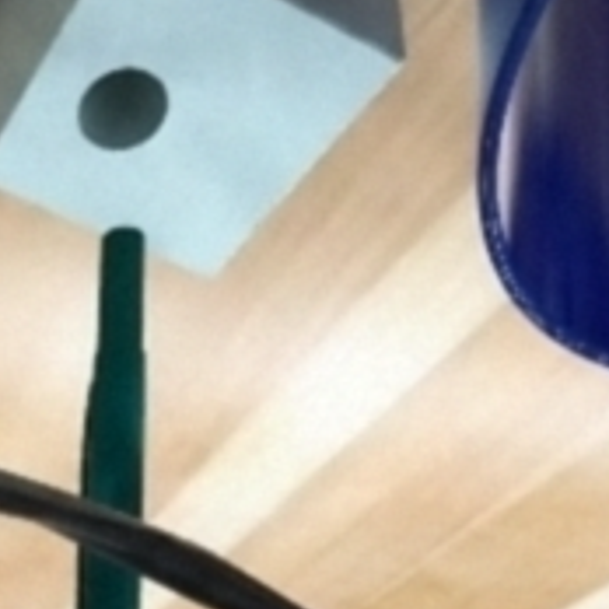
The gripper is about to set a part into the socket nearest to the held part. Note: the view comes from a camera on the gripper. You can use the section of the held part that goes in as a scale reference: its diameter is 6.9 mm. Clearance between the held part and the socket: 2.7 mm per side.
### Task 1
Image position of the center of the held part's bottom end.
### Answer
(123,234)
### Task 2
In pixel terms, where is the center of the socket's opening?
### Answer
(122,110)
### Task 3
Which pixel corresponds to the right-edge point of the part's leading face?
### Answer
(145,232)
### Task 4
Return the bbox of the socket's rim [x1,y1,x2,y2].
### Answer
[77, 67, 168, 150]
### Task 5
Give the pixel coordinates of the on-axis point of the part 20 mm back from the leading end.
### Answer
(118,385)
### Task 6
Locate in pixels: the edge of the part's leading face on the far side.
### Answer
(123,245)
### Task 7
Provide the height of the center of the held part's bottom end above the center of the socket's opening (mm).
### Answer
20.5
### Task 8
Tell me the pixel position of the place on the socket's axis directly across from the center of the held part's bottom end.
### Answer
(123,224)
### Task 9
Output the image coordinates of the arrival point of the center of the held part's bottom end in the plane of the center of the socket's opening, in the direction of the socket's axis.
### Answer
(122,122)
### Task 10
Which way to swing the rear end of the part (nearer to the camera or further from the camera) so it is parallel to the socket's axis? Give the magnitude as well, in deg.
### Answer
20 degrees nearer
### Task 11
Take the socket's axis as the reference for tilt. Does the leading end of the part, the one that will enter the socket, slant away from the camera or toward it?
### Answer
toward
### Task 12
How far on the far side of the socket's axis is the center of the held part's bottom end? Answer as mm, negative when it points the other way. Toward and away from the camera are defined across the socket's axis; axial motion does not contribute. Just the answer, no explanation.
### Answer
+1.7
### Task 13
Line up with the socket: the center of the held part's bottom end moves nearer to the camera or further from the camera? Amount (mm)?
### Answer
1.7 mm nearer
